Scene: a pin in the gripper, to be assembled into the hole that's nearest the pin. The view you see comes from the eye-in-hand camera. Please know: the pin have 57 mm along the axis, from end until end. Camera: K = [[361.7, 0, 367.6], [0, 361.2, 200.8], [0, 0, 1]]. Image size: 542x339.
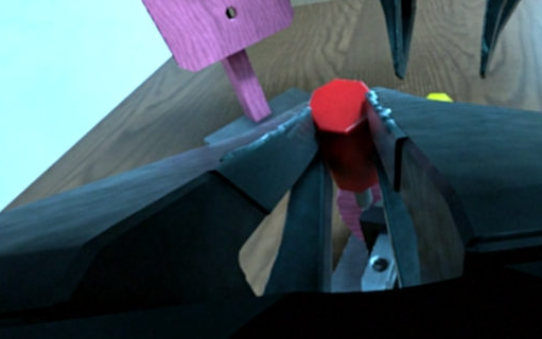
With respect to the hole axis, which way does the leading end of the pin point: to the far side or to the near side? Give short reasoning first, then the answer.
If it were straight, the pin would be seen about 45° from end-on
It's seen about 24° from end-on
Its back end leans 45 - 24 = 21° to the near side, so its leading end points to the far side
=> far side
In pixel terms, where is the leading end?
(366, 206)
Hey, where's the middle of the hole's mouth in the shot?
(379, 263)
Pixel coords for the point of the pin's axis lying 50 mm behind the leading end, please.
(345, 122)
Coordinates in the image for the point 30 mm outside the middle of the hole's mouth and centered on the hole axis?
(368, 217)
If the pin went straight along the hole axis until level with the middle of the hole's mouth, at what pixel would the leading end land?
(380, 264)
